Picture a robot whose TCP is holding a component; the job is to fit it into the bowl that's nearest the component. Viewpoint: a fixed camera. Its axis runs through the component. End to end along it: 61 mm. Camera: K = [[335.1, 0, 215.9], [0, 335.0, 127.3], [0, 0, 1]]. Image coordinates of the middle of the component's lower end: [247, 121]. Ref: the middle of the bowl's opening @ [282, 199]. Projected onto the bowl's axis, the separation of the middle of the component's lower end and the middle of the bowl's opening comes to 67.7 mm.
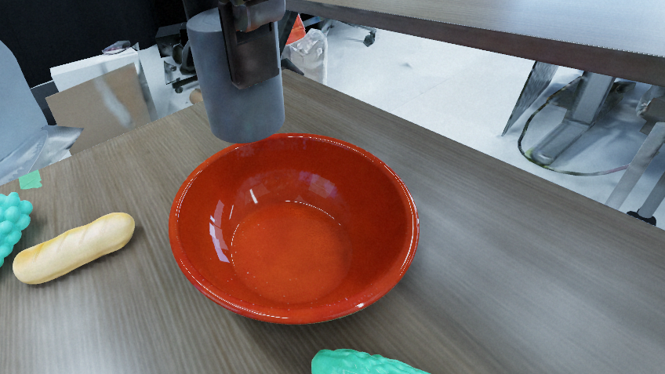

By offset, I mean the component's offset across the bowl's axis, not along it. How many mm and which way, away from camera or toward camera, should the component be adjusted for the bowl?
2.8 mm away from the camera.

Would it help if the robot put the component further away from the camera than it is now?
Yes

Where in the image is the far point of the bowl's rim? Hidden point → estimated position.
[271, 136]

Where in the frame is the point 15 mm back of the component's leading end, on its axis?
[243, 98]

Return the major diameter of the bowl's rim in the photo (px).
232

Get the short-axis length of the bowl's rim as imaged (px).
173

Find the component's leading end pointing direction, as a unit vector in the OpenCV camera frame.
[0.18, 0.83, 0.53]

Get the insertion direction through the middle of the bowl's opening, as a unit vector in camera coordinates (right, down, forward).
[0.19, 0.82, 0.53]

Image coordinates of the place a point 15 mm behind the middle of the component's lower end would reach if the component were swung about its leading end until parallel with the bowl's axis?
[243, 98]

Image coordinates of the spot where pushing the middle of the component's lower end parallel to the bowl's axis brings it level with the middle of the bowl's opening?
[261, 204]

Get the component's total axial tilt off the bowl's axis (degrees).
1
